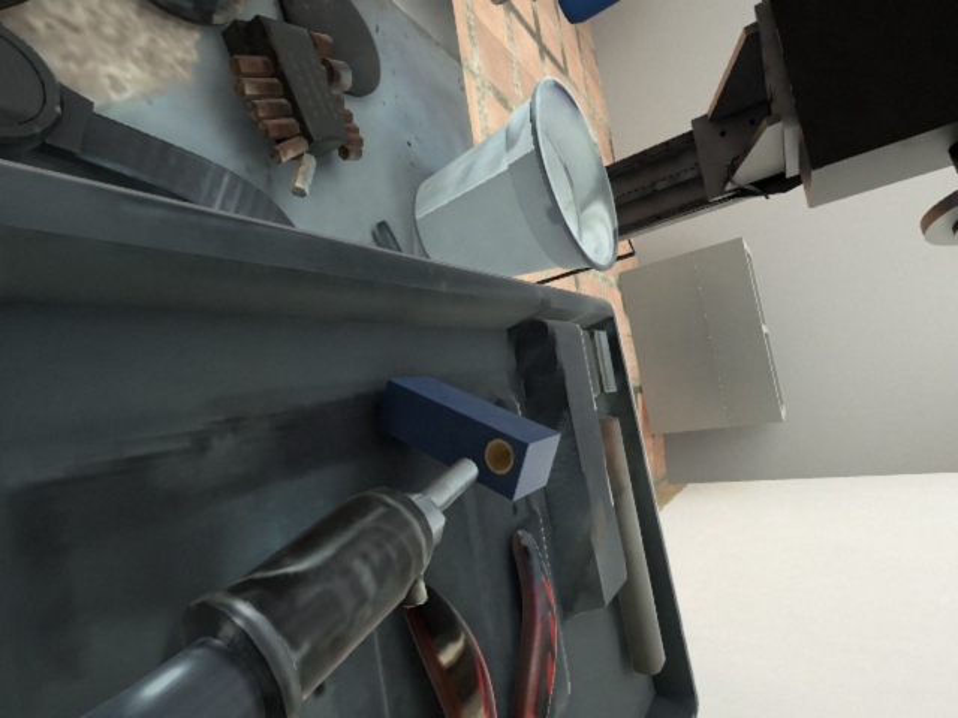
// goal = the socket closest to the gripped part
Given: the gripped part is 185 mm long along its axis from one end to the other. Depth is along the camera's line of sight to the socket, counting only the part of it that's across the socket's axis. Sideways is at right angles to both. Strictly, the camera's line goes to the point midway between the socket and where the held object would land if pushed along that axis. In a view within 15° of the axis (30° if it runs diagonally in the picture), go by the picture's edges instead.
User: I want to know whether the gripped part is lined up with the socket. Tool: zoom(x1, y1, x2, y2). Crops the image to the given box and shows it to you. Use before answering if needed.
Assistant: zoom(390, 410, 550, 570)
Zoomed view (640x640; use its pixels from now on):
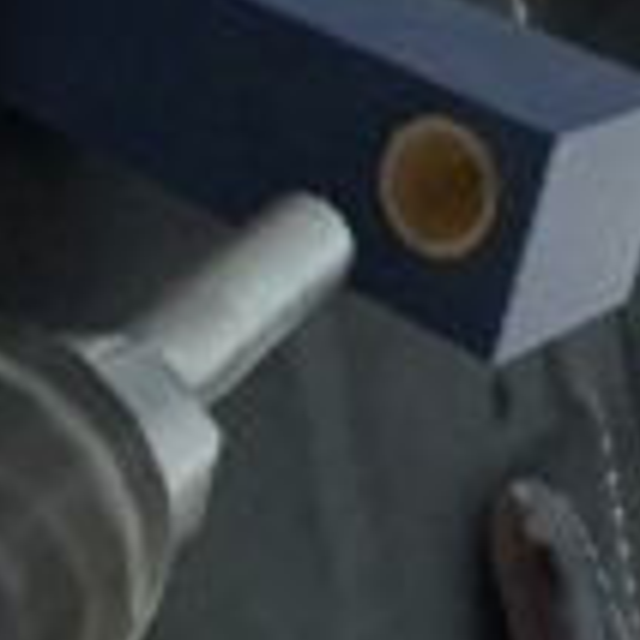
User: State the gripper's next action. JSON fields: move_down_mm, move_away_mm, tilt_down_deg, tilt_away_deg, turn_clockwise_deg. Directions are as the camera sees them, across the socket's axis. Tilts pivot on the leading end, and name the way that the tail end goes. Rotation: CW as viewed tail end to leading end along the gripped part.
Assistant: {"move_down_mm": -0.5, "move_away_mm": -2.3, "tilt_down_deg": -13, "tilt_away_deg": 0, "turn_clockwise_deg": 0}
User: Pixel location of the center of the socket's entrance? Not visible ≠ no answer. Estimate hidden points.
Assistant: (437, 186)
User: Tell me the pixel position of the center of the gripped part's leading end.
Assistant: (311, 235)
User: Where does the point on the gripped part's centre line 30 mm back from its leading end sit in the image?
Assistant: (75, 436)
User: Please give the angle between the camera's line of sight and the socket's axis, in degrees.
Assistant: 33.5°
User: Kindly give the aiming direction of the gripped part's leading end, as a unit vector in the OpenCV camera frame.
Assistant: [0.46, -0.22, 0.86]
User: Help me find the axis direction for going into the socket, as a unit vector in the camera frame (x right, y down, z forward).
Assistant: [0.56, -0.01, 0.83]
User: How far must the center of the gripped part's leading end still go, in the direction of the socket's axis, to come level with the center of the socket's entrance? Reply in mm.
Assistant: 14.9 mm
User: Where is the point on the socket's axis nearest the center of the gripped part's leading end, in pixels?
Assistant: (332, 221)
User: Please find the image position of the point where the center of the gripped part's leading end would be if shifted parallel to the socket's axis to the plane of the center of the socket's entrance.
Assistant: (417, 199)
